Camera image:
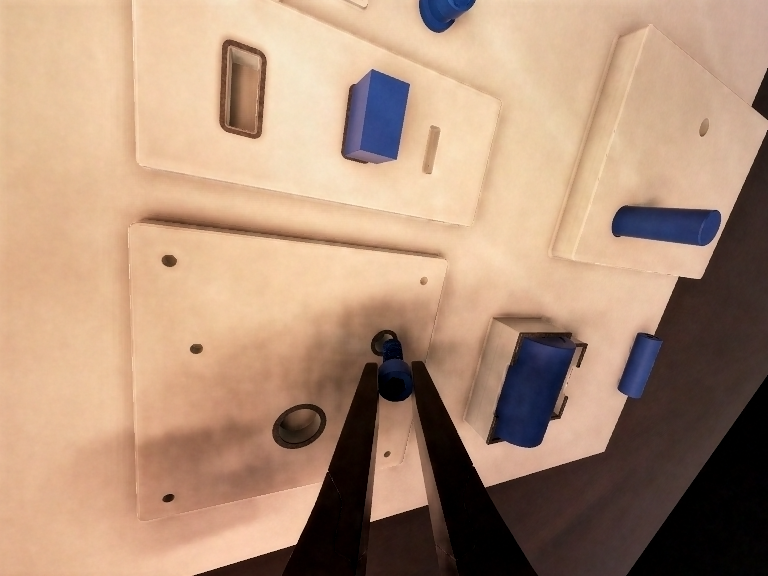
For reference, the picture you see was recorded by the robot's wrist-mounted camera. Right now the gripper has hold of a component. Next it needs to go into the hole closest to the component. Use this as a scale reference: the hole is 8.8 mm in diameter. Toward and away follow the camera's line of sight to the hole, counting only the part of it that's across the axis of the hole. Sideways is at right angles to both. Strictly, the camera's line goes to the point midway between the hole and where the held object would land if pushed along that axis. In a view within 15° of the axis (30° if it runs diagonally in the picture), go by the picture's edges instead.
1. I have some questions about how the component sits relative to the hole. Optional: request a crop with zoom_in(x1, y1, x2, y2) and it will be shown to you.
zoom_in(360, 310, 460, 410)
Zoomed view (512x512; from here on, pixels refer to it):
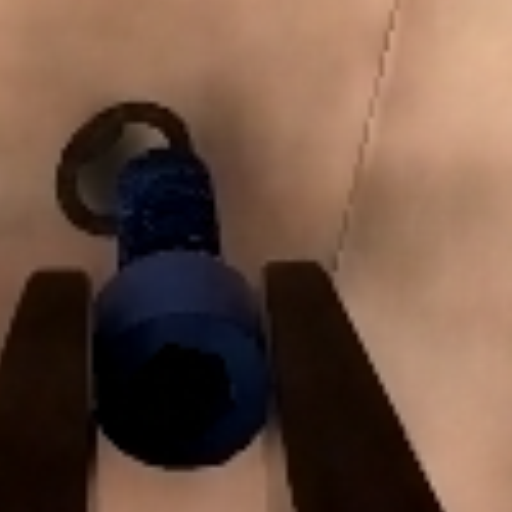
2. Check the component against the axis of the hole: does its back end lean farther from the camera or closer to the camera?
closer
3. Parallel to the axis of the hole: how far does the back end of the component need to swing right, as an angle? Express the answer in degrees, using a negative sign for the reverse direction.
17
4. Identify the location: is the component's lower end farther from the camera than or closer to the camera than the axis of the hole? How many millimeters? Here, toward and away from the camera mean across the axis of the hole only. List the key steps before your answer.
Leading end at [164, 189], hole at [125, 170]
Gap along the axis ≈ 2.1 mm
Pushed straight in, it lands at [154, 177]
Its miss has a component of 24.9 px farther from the camera
Scale that way ≈ 9.51 px/mm
Offset = 24.9 / 9.51 = 2.6 mm
So: farther, 2.6 mm
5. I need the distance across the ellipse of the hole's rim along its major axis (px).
106 px
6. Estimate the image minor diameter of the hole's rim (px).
84 px
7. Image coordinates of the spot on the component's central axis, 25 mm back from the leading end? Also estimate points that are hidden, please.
[181, 370]
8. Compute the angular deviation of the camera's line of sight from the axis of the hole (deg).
37°
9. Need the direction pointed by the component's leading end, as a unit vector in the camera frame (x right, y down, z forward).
[-0.02, -0.31, 0.95]
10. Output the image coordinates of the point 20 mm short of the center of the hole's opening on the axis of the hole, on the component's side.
[234, 294]
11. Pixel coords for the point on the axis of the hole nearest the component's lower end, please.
[135, 181]
